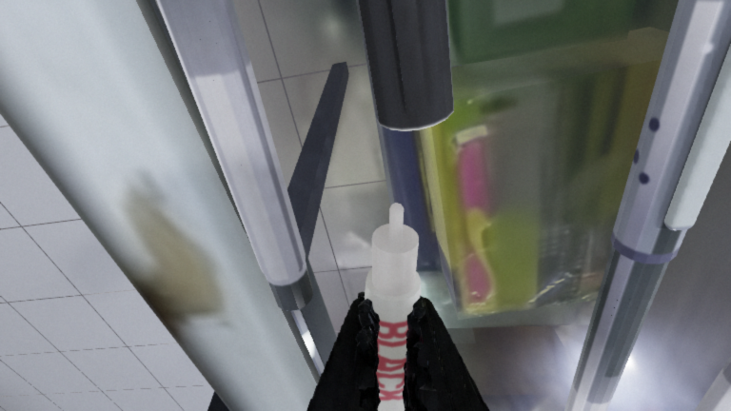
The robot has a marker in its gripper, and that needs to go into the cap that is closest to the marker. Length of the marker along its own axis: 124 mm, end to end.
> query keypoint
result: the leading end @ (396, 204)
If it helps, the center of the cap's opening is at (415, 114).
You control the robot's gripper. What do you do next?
Tilt the marker's tail end 10° right, pivoting on its leading end. Shift the marker 4 mm right and 2 mm farther from the camera. Then guide it straight in.
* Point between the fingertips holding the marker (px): (391, 312)
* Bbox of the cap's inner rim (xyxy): [383, 101, 448, 129]
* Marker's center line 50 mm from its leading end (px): (389, 385)
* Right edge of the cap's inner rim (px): (448, 108)
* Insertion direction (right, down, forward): [-0.19, -0.80, -0.58]
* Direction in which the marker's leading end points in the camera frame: [-0.01, -0.81, -0.58]
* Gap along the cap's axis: 13 mm
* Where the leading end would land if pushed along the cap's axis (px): (383, 127)
